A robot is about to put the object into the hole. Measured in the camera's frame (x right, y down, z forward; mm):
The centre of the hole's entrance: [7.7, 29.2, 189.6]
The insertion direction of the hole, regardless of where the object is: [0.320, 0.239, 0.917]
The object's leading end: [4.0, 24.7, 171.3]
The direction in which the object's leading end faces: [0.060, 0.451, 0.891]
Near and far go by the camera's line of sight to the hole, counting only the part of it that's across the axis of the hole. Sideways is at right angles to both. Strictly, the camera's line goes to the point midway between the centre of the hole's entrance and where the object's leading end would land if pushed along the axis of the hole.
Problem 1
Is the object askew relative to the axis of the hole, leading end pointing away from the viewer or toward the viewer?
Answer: away

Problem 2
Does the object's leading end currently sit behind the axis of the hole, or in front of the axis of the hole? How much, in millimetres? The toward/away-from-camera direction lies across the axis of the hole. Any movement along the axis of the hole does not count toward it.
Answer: in front, 2.4 mm

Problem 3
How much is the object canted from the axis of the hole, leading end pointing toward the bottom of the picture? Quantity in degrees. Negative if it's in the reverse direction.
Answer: +17
